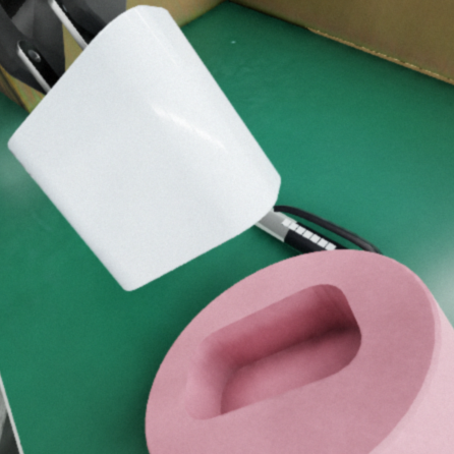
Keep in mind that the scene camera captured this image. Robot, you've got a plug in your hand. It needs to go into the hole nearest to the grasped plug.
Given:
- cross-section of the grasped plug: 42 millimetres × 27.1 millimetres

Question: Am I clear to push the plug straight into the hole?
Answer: No. Tilt the plug's rear end 4 degrees toward the camera, pivoting on its leading end. Turn it 9 degrees counterclockwise, as seen from its rear end. Shift the plug 5.5 mm left. Then slide it straight in.

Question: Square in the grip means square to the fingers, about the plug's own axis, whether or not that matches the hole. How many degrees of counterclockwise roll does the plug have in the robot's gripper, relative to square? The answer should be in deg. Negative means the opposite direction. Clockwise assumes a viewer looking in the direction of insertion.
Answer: -8

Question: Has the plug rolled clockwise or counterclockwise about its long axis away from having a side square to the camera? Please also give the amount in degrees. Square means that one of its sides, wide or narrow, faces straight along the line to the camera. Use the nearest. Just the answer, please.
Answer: 27 degrees clockwise

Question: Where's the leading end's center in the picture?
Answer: [199, 237]

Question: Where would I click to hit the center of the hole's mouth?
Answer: [260, 348]

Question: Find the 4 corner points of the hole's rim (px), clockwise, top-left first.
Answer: [192, 341], [335, 274], [374, 360], [180, 429]

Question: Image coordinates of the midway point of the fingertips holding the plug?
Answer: [68, 61]

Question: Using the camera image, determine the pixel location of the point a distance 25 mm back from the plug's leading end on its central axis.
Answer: [134, 150]

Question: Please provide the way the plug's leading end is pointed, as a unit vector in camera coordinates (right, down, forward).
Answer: [0.61, 0.77, 0.17]

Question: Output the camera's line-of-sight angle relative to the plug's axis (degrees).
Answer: 76

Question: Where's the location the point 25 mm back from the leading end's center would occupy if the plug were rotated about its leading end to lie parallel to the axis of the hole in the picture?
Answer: [131, 151]

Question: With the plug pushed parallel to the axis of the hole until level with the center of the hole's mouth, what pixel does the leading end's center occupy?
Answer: [279, 337]
